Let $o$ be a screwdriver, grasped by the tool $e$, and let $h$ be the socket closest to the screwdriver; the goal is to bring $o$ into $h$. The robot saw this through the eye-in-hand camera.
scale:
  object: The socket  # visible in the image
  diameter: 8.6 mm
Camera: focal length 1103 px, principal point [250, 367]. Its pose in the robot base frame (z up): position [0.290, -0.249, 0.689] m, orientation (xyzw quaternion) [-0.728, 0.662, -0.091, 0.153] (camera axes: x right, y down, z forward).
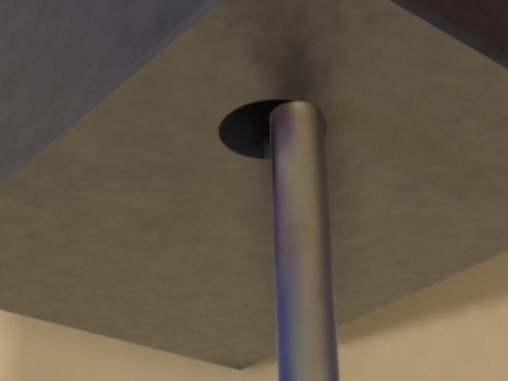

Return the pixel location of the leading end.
[296, 116]
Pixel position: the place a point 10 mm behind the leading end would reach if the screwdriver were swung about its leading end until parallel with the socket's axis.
[303, 237]
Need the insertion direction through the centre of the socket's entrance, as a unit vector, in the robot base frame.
[0.99, 0.14, 0.00]
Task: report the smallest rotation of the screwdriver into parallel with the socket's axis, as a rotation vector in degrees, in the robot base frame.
[0, 0, 1]
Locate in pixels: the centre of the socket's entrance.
[273, 130]
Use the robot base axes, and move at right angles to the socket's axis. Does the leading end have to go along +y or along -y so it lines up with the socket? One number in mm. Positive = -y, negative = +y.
-1.9
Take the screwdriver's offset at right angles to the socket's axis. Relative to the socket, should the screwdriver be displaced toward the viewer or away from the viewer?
Away from the viewer
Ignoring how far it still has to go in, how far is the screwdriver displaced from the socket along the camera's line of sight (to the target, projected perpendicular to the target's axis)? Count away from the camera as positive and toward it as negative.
-4.4 mm
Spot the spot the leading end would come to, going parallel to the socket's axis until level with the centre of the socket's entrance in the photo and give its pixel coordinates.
[295, 97]
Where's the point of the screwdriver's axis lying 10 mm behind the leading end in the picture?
[301, 237]
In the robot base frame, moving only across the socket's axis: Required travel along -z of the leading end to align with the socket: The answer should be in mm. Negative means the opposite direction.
4.4
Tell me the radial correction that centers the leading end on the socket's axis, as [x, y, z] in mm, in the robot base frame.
[-0.3, 1.9, -4.4]
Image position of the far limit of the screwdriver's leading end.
[297, 131]
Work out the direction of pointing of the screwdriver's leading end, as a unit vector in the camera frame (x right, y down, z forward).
[-0.03, -0.94, 0.34]
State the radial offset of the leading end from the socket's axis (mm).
4.8
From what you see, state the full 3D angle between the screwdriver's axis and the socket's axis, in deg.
1
